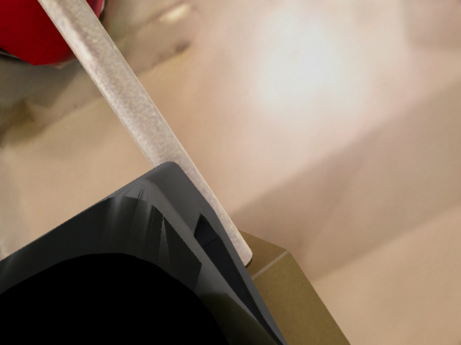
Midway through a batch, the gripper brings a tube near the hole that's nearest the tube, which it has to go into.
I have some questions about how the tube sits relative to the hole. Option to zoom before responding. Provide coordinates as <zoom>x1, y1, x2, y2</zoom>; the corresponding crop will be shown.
<zoom>200, 220, 300, 320</zoom>
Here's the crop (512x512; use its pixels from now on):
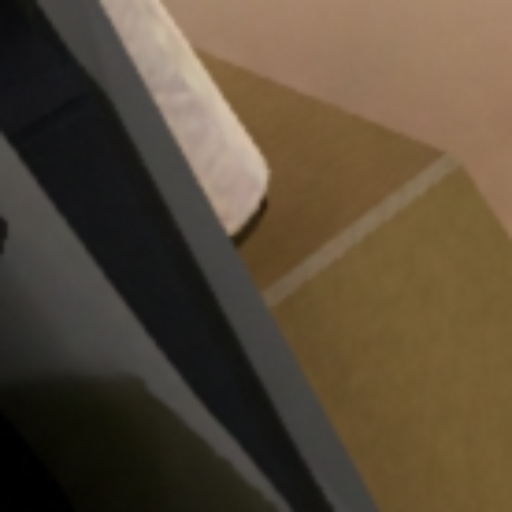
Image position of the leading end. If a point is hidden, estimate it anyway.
(200, 222)
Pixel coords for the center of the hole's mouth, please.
(176, 255)
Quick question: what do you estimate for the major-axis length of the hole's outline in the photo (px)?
218
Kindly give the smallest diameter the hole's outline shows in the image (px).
66
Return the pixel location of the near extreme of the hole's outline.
(195, 284)
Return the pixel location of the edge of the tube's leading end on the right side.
(273, 172)
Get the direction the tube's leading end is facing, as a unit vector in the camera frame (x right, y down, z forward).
[0.53, 0.82, 0.23]
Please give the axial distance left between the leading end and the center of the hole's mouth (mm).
1.5
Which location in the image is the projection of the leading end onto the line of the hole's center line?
(155, 225)
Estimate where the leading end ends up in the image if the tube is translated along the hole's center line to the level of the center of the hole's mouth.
(221, 253)
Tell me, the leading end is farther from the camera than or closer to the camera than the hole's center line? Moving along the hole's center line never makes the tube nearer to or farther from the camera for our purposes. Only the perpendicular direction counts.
closer
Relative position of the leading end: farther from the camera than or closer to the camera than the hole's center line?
closer
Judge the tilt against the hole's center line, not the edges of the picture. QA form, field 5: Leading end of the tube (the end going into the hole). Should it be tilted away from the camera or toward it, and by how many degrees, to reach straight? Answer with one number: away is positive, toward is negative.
-4.8°
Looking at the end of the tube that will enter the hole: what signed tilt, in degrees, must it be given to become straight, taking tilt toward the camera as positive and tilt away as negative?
4.8°
